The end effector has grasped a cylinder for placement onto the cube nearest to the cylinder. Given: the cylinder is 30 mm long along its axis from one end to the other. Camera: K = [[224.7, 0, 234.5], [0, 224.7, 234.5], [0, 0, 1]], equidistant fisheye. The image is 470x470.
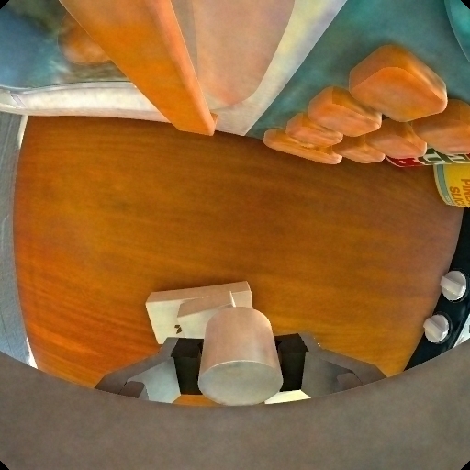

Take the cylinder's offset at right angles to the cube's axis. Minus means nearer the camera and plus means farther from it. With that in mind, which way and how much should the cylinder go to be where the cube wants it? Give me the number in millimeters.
+10 mm
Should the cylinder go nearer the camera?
No
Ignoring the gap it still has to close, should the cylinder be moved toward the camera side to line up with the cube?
No
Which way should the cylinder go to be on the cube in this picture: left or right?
left
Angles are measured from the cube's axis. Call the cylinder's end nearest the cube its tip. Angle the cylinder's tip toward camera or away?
away
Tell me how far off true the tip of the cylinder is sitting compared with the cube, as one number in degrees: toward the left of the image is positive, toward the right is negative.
-5.2°
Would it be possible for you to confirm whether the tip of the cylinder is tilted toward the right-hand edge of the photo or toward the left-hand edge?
It is tilted toward the right-hand edge.
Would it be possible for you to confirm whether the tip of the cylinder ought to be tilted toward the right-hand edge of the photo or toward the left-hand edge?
It ought to be tilted toward the left-hand edge.
